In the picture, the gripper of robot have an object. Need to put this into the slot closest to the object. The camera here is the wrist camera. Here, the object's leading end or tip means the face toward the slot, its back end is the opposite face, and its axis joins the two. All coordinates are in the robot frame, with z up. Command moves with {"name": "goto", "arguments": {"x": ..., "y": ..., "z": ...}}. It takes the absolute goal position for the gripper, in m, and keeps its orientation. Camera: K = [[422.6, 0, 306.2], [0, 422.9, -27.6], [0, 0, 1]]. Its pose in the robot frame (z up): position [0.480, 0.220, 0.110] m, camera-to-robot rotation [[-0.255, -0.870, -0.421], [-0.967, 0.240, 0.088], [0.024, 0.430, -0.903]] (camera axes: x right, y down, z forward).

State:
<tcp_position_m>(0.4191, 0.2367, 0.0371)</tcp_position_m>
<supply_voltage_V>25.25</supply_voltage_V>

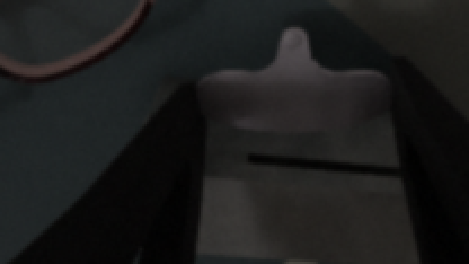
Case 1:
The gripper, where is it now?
(0.4191, 0.2367, 0.0371)
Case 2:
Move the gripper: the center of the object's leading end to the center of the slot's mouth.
{"name": "goto", "arguments": {"x": 0.3950, "y": 0.2328, "z": 0.0283}}
